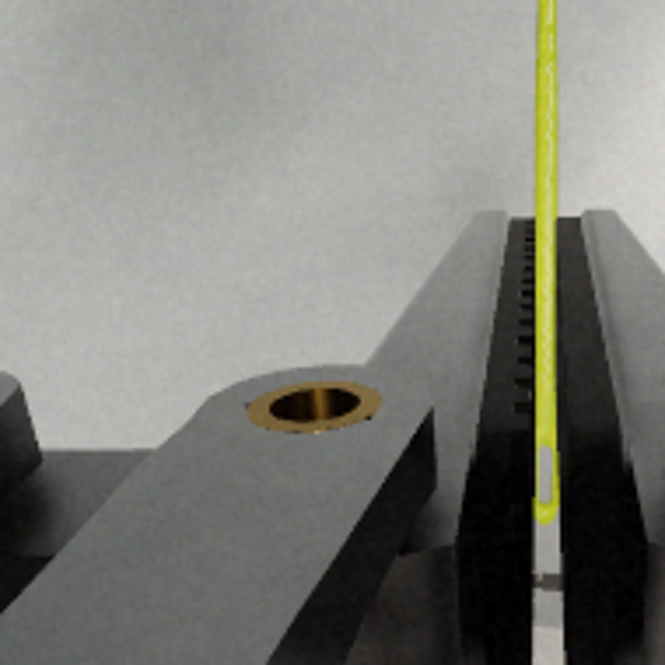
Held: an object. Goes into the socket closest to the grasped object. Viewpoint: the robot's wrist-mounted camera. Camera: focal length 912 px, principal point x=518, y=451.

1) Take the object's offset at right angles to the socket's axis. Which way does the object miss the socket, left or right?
left
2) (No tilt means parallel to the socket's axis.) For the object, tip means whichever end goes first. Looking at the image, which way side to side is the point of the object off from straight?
Right
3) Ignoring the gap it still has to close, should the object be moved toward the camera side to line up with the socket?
Yes
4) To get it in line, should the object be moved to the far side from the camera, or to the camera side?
To the camera side, 3.8 mm.
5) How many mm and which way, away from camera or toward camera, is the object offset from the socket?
3.8 mm away from the camera.
